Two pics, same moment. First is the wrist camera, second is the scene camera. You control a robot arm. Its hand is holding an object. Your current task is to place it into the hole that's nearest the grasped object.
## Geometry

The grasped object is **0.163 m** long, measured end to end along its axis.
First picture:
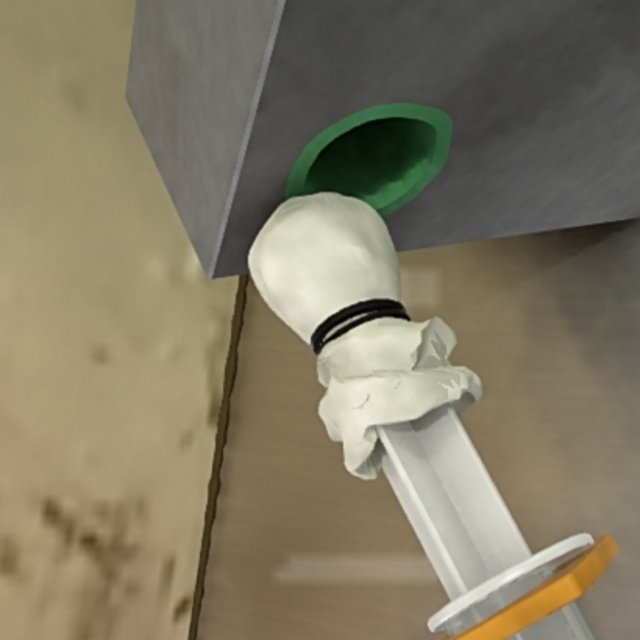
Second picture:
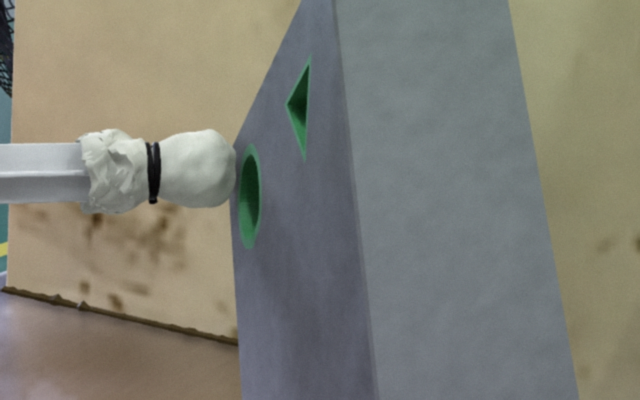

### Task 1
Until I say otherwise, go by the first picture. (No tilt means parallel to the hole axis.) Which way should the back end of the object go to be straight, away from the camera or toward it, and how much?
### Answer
Toward the camera, 3 degrees.
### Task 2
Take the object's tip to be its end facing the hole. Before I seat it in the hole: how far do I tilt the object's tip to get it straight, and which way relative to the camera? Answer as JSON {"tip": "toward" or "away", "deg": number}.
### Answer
{"tip": "away", "deg": 3}
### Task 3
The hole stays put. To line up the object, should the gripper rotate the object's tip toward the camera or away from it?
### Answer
Rotate the tip 3° away from the camera.
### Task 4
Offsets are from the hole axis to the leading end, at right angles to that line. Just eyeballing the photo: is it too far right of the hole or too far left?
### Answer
It's too far left.
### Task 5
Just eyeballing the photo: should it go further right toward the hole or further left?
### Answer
It should go further right.
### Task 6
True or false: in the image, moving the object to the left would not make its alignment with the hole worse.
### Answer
False
